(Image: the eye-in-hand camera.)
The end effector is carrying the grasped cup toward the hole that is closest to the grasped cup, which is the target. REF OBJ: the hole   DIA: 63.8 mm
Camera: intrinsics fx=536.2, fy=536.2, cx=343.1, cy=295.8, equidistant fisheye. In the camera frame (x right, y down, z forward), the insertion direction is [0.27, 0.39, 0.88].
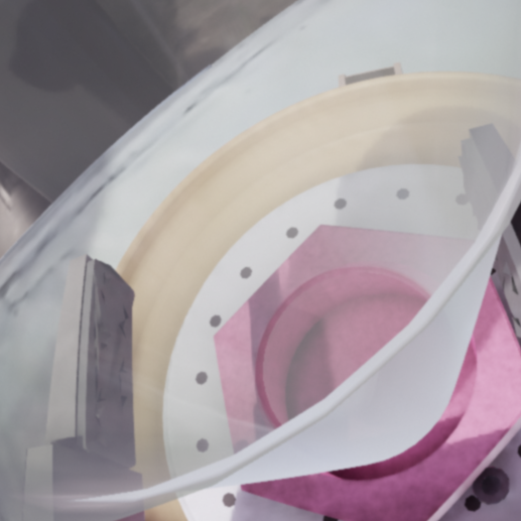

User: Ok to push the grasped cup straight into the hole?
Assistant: No. Tilt the grasped cup's back end 2° left and 2° up in the image, pivoting on its bottom. Then guide it straight in.
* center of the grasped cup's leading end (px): (354,361)
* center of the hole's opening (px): (360,364)
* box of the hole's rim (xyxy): [255, 260, 476, 479]
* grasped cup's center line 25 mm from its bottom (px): (330,334)
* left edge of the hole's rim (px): (254,372)
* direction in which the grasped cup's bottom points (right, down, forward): [0.23, 0.36, 0.90]
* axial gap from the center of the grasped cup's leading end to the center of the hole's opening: 4.9 mm
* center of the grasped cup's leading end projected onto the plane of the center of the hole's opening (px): (358,366)
